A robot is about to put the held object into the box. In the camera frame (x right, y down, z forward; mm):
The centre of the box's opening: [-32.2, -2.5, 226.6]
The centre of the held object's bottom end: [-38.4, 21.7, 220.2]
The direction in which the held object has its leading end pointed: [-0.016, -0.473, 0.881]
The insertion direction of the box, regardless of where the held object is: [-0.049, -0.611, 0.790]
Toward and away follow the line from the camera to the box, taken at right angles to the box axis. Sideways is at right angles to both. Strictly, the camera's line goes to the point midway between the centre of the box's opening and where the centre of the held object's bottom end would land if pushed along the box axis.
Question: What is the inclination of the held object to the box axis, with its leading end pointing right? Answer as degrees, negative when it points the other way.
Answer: 4
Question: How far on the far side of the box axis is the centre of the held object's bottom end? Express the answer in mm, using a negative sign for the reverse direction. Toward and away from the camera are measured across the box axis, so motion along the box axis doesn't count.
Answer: 16.3
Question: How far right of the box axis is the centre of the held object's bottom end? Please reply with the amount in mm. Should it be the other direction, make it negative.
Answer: -4.2
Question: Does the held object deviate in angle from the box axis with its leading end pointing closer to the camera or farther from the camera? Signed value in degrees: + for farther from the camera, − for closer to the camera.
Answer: 9
